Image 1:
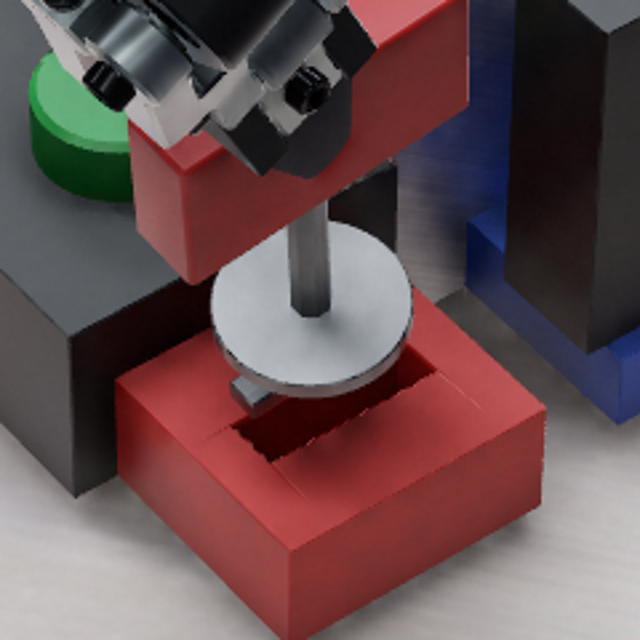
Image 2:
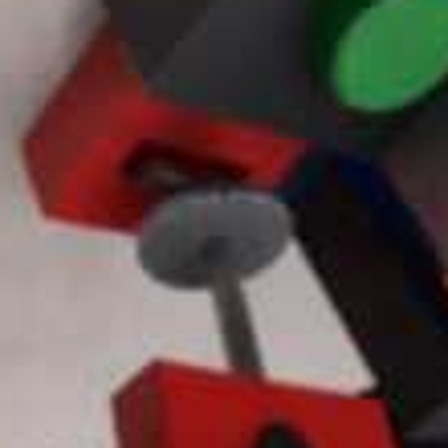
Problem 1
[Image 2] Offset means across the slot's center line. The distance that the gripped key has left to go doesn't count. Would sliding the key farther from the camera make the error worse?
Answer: No
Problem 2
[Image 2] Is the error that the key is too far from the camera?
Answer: No
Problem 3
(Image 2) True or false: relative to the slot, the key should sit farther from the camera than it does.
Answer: True
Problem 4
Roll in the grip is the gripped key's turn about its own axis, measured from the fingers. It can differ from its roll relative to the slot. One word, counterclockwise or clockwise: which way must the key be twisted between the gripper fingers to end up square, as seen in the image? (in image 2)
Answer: counterclockwise
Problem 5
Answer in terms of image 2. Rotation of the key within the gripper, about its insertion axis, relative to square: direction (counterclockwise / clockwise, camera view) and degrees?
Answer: clockwise, 6°
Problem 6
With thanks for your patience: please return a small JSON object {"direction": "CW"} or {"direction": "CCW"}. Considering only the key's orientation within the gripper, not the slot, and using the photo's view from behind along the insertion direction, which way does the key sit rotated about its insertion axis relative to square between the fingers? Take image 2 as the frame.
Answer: {"direction": "CW"}
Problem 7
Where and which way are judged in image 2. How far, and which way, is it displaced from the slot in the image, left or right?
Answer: 1.1 mm right
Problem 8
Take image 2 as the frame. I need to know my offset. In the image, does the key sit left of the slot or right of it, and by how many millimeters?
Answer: Right of it, 1.1 mm
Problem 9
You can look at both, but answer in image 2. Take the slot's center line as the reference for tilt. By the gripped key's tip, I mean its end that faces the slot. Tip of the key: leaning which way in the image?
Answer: Right
